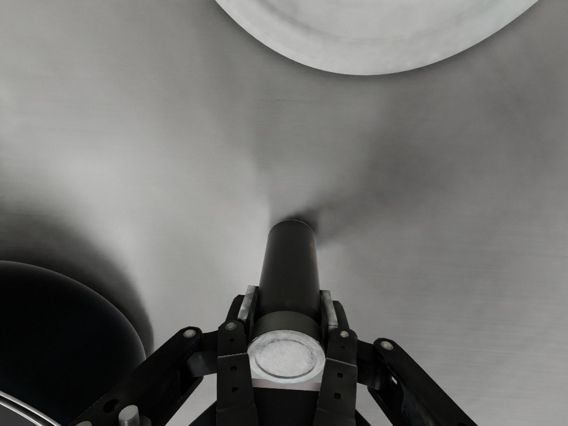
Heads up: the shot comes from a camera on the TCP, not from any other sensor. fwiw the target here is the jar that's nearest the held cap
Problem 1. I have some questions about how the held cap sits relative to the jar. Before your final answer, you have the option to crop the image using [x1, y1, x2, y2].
[220, 270, 370, 420]
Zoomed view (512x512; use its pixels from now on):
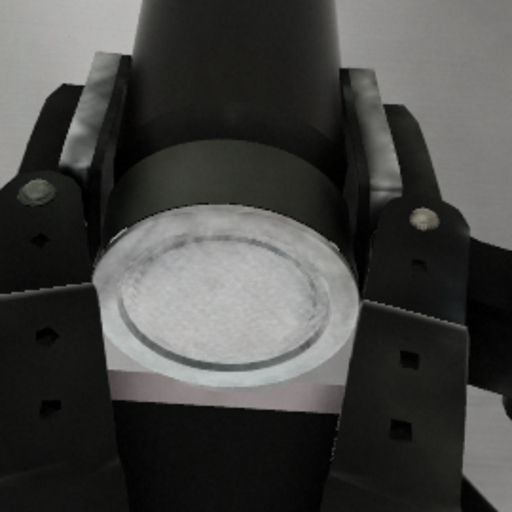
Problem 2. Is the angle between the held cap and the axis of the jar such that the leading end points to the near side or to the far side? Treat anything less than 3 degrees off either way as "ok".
ok
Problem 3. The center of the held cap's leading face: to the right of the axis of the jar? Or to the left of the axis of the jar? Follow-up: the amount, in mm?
0 mm
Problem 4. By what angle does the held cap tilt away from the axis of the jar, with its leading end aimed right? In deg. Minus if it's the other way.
0
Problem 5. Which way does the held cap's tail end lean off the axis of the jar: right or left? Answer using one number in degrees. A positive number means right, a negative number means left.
0
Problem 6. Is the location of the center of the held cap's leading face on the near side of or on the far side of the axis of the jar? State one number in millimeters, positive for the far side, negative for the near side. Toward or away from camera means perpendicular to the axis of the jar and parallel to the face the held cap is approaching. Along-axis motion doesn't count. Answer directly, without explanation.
3
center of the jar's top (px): [230, 193]
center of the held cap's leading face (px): [227, 231]
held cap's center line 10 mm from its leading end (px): [224, 287]
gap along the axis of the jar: 5 mm
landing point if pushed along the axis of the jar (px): [228, 207]
